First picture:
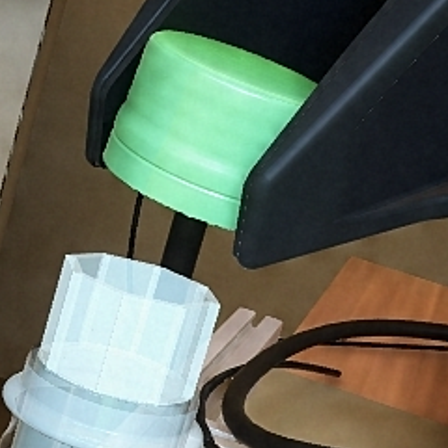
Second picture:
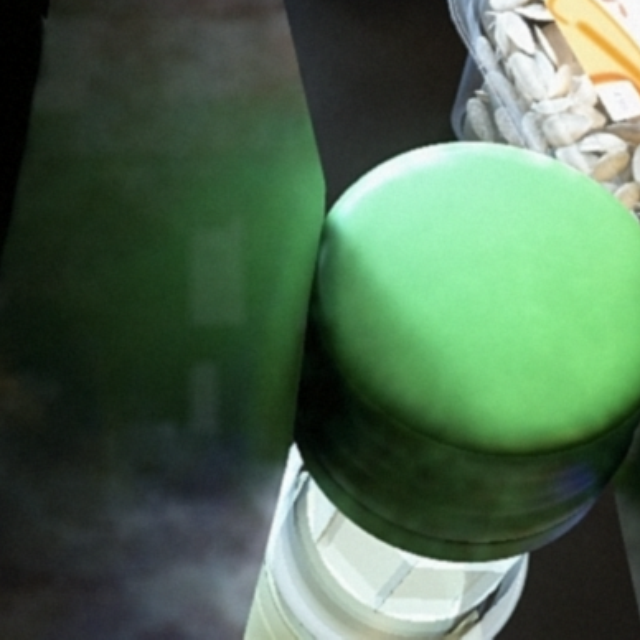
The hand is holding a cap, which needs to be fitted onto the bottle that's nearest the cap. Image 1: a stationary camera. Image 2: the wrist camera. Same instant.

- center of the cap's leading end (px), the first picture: [200, 190]
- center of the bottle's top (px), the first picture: [142, 279]
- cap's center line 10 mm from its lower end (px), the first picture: [229, 117]
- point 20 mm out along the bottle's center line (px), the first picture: [186, 128]
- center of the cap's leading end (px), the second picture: [455, 399]
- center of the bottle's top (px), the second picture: [454, 456]
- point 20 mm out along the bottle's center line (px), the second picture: [532, 351]
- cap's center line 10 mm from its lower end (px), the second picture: [479, 332]
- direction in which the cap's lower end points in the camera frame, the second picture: [-0.14, 0.61, 0.78]
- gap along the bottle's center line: 0.013 m
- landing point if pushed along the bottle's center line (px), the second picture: [410, 464]
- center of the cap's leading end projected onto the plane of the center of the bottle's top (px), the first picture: [171, 290]

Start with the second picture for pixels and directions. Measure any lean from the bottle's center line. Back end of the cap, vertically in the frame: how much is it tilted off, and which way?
2°, up

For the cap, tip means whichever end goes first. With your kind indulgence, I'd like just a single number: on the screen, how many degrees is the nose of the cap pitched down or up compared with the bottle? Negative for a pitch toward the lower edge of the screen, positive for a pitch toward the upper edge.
-2°

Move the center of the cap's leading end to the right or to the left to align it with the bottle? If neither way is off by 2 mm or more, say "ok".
right

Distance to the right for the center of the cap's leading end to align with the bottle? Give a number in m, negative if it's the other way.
0.004

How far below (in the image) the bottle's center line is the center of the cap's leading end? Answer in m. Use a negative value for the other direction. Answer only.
0.001

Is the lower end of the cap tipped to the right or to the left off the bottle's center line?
right

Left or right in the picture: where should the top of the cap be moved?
Right
